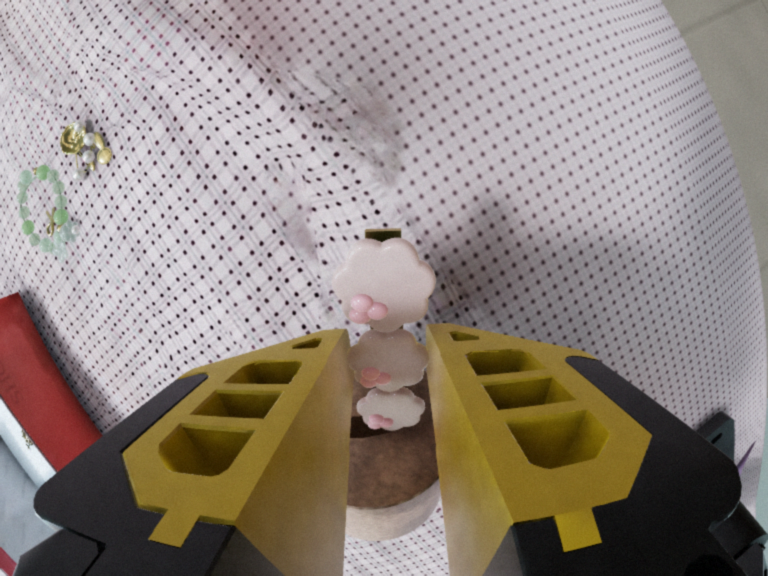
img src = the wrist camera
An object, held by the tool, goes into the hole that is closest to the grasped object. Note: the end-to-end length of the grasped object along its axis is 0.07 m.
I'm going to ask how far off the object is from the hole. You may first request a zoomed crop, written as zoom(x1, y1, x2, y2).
zoom(270, 180, 540, 450)
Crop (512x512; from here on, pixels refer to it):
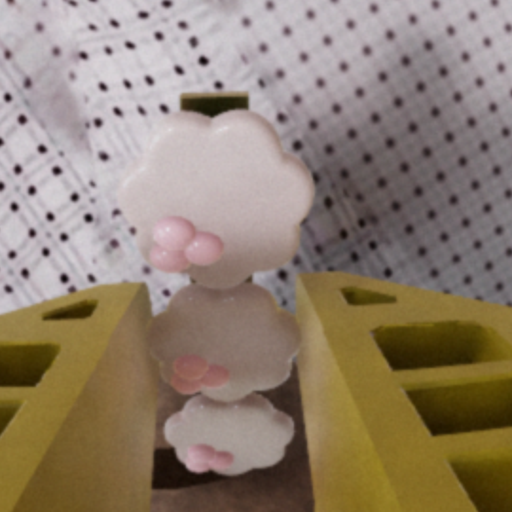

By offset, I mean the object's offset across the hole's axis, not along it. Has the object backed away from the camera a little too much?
No

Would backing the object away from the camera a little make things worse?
No
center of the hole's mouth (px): x=186, y=461
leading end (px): x=231, y=470
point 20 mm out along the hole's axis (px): x=176, y=397
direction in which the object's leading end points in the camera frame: [0.04, 0.74, 0.67]

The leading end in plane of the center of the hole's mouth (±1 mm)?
no
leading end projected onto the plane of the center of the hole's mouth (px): x=231, y=477
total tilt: 0 deg
